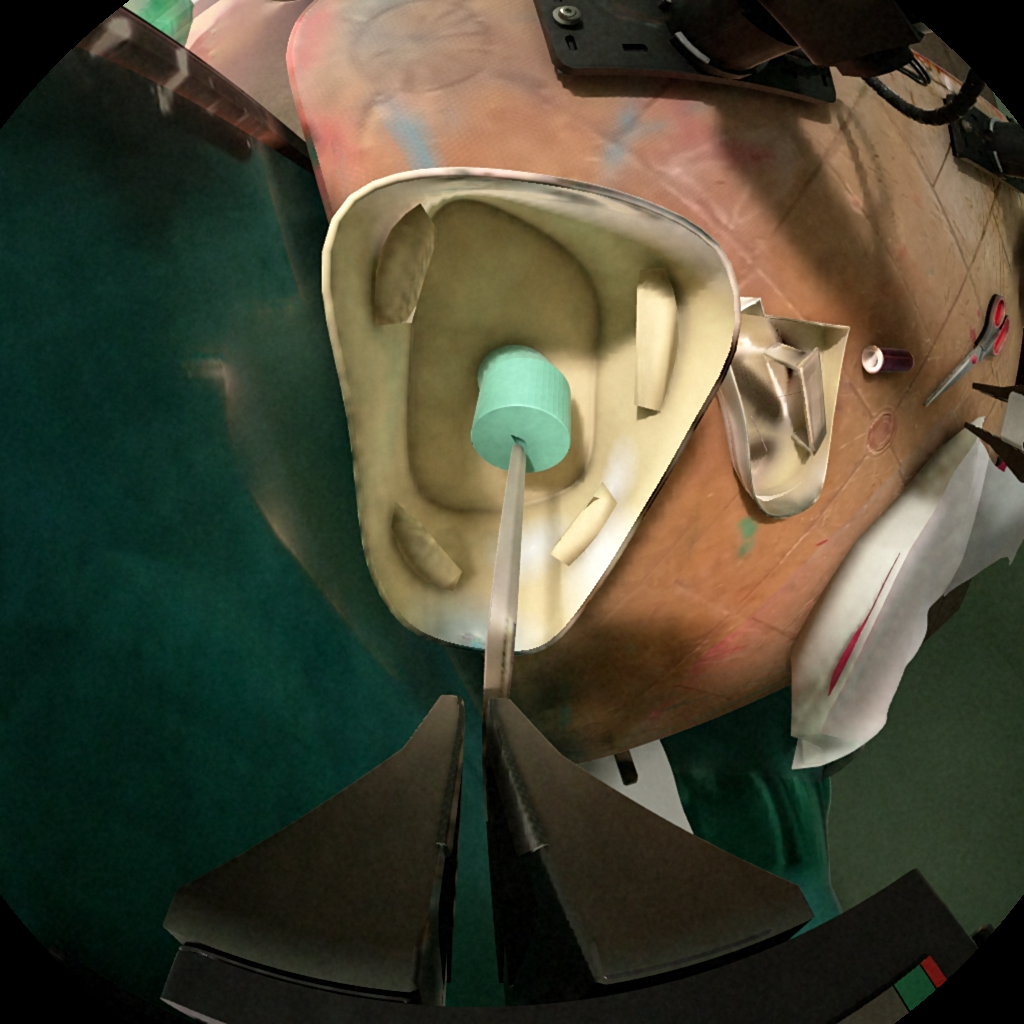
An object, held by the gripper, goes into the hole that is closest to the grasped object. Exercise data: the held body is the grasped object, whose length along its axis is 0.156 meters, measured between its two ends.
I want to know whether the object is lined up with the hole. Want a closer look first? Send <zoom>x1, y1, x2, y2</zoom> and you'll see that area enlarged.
<zoom>440, 400, 560, 520</zoom>
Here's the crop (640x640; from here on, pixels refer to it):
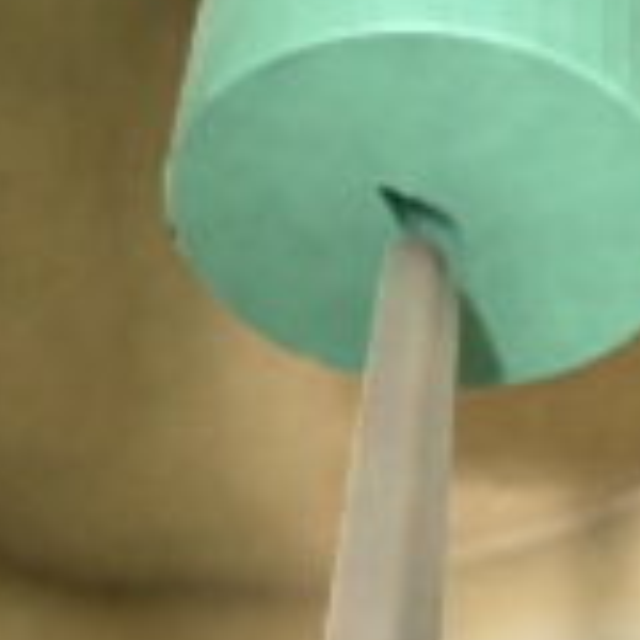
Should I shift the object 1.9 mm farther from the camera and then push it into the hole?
No. That move goes the wrong way. Tilt the object's back end 18.2 degrees farther from the camera, pivoting on its leading end. Shift the object 1.9 mm closer to the camera. Then guide it straight in.
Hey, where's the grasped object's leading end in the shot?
(427, 249)
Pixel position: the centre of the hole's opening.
(428, 224)
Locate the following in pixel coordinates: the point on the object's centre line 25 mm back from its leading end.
(413, 411)
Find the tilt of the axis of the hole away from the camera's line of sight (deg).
47.5
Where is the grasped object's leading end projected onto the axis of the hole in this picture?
(427, 234)
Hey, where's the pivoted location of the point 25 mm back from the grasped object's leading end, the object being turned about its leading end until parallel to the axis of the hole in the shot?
(402, 483)
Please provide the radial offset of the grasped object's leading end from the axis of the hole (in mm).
1.9
